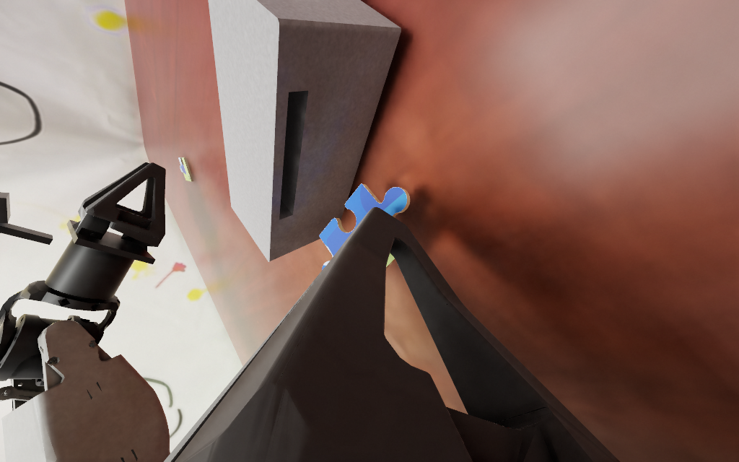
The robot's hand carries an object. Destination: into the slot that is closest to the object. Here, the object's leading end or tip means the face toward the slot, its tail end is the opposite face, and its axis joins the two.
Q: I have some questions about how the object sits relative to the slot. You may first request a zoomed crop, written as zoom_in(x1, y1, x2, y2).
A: zoom_in(210, 20, 470, 280)
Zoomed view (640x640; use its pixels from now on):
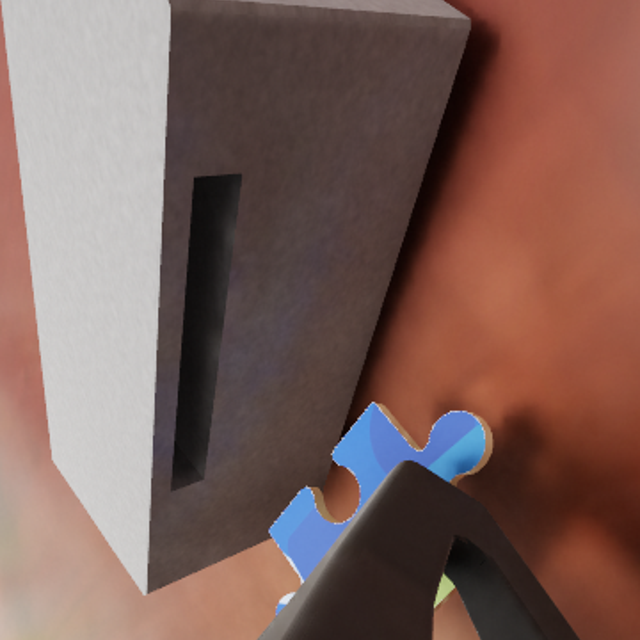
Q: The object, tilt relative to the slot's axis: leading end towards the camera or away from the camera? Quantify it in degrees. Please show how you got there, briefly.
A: If it were straight, the object would be seen about 63° from end-on
It's seen about 63° from end-on
Its tail end leans 63 - 63 = 0°
Answer: 0°
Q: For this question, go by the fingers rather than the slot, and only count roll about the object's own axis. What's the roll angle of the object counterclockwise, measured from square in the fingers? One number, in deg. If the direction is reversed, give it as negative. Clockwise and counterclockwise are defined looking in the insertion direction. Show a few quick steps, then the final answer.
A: Across its leading end, its midline runs from (273, 530) to (377, 401)
Square in the fingers, that would run from (278, 530) to (372, 401)
So it's rolled about 5° clockwise
Answer: -5
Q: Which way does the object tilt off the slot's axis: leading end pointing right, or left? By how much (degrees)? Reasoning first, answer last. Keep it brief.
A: Leading end at (322, 469)
10 mm back along its center line: (357, 515)
If it were straight, that would be at (360, 513)
The difference has a component of 3.9 px left
At about 6.45 px/mm, that's 3.9 / 6.45 = 0.6 mm
Its tail end leans asin(0.6 / 10) = 3° that way, so its leading end points right
Answer: Right, 3°
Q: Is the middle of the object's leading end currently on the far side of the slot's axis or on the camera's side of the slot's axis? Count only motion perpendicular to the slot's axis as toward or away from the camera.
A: Far side
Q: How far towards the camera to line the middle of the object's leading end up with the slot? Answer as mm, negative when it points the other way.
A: +21.1
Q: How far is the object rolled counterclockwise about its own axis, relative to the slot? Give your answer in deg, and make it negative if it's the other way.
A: -27
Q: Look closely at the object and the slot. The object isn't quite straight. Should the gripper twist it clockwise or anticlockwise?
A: anticlockwise
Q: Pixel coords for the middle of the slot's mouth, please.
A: (200, 361)
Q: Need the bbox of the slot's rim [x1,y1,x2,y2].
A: [170, 172, 242, 492]
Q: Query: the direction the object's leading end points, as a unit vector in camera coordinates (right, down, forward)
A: [-0.58, -0.74, 0.35]
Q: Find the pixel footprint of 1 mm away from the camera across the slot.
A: 4.9
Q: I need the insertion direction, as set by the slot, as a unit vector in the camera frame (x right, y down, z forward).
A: [-0.62, -0.70, 0.35]
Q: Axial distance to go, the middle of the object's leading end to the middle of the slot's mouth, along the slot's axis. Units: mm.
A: 14.2 mm
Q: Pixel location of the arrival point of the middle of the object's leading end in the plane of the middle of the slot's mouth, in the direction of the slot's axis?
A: (272, 412)
